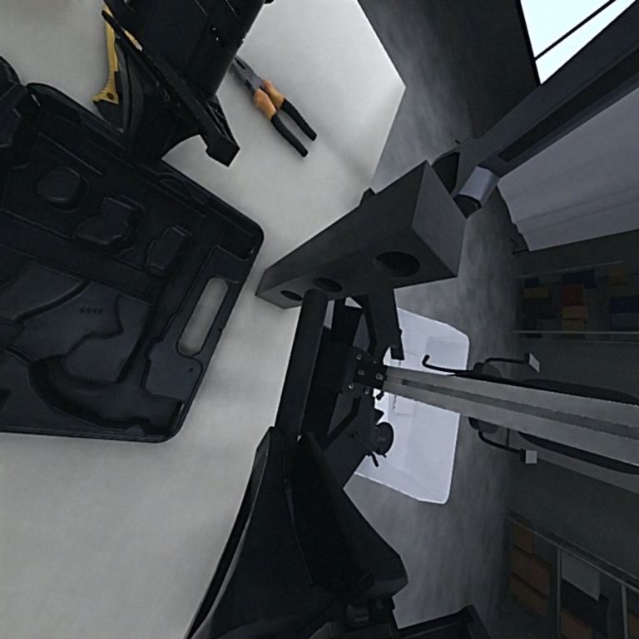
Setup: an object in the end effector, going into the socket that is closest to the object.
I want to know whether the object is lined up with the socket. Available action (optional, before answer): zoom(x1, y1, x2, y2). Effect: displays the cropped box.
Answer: zoom(250, 240, 410, 400)
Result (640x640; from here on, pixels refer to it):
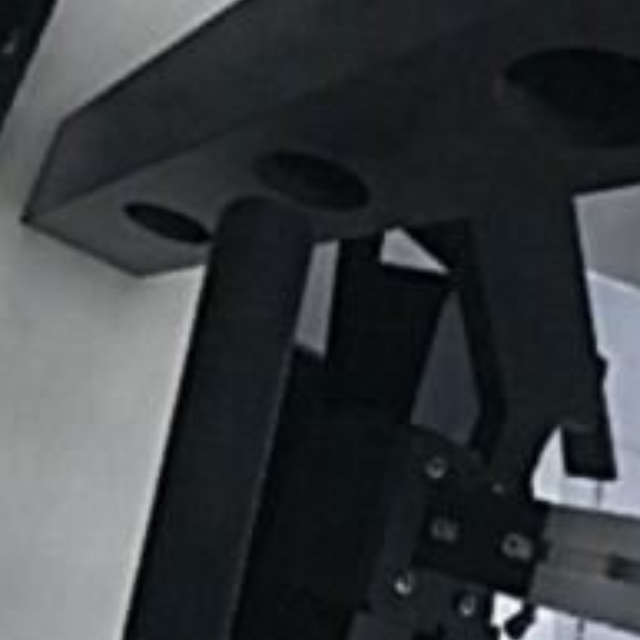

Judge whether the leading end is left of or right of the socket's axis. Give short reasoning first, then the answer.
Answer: Leading end at (268, 222), socket at (310, 182)
Gap along the axis ≈ 13.1 mm
Pushed straight in, it lands at (285, 170)
Its miss has a component of 28.1 px left
Scale that way ≈ 4.42 px/mm
Offset = 28.1 / 4.42 = 6.4 mm
Answer: left

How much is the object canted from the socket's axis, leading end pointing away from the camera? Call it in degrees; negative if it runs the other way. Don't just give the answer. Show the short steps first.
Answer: If it were straight, the object would be seen about 70° from end-on
It's seen about 56° from end-on
Its tail end leans 70 - 56 = 14° toward the camera, so its leading end points away from the camera
Answer: +14

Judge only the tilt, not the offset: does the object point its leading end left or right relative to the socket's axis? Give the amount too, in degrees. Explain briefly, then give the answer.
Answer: Leading end at (268, 222)
50 mm back along its center line: (220, 432)
If it were straight, that would be at (196, 439)
The difference has a component of 20.4 px right
At about 5.02 px/mm, that's 20.4 / 5.02 = 4.1 mm
Its tail end leans asin(4.1 / 50) = 5° that way, so its leading end points left
Answer: left, 5°

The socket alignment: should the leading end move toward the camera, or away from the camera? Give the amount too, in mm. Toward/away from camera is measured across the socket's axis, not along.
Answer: away, 2.0 mm

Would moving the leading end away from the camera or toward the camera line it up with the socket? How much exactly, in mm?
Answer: away, 2.0 mm

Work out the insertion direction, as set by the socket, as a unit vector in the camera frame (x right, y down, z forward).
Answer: [0.29, -0.92, 0.24]

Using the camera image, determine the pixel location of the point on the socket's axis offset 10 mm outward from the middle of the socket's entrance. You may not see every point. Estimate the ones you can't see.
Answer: (298, 222)

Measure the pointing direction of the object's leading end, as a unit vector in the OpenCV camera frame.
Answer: [0.18, -0.86, 0.47]
